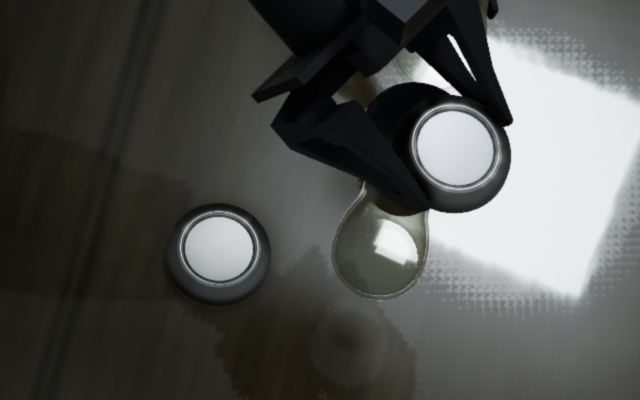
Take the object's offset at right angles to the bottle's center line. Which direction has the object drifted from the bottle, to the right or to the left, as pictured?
It has drifted to the right.
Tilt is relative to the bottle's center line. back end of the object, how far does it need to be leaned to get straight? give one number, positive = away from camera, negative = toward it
+2°
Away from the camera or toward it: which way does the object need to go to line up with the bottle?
away
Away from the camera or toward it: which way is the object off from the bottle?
toward
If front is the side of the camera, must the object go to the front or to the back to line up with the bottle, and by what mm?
To the back, 9 mm.
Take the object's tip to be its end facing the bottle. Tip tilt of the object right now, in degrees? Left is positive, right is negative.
+7°
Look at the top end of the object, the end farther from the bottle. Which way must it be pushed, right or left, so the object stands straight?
Left
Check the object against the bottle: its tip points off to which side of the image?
Left
